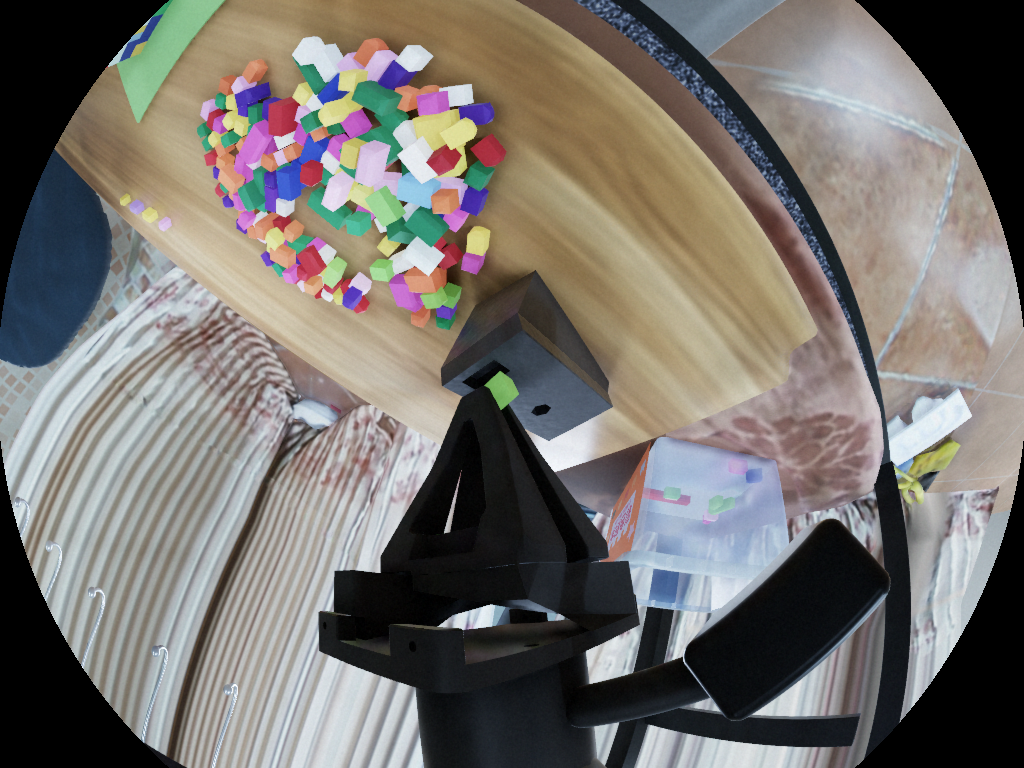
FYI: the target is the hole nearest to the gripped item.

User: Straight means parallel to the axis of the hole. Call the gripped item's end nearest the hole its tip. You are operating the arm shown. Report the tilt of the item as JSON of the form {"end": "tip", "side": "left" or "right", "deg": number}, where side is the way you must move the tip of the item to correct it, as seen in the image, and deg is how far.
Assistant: {"end": "tip", "side": "right", "deg": 9}

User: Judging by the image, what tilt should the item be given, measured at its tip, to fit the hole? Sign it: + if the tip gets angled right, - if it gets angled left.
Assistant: 9°

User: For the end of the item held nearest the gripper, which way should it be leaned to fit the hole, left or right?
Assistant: left

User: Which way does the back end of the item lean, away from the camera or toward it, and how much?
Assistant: Toward the camera, 10 degrees.

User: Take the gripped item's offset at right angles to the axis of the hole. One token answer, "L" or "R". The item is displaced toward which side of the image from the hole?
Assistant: R

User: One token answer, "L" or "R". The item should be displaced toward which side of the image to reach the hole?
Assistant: L
